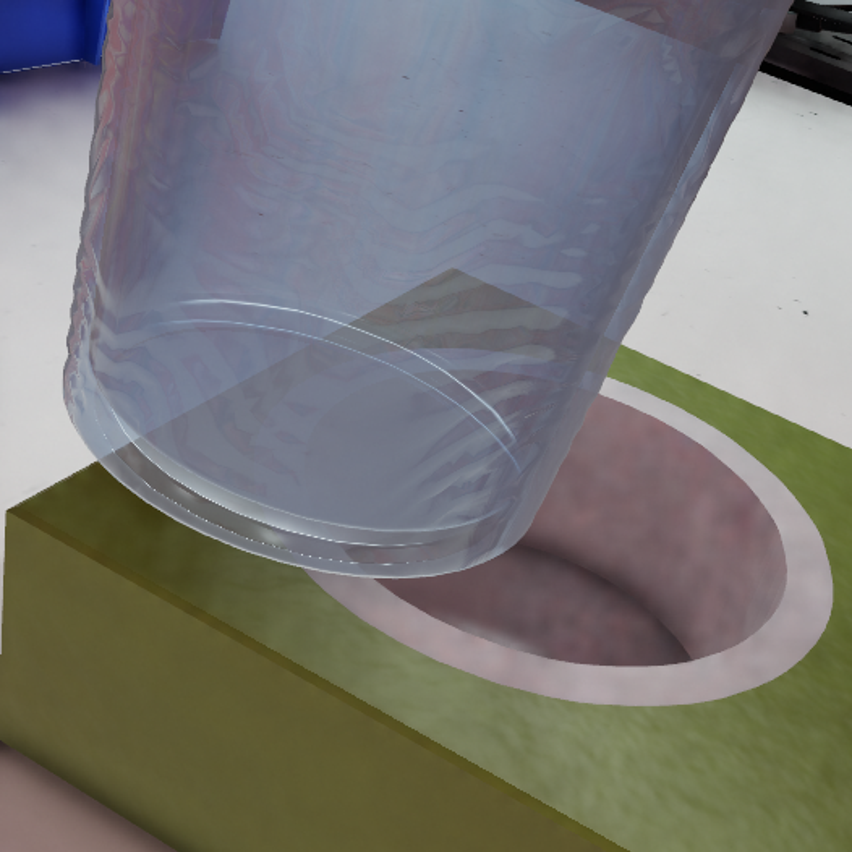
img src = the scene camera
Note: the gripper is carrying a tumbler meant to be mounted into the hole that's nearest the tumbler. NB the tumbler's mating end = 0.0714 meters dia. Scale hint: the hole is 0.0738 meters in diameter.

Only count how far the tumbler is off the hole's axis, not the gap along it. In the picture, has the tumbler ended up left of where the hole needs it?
Yes
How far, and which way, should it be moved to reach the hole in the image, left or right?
36.1 mm right
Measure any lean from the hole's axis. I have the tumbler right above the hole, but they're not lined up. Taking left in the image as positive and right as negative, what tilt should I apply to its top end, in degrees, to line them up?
5°
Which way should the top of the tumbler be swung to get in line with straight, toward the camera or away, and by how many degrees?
Toward the camera, 4°
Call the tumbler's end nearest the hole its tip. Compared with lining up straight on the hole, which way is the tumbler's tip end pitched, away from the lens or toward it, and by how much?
Toward the lens, 4°
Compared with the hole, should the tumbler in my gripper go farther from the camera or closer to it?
It should go farther from the camera.
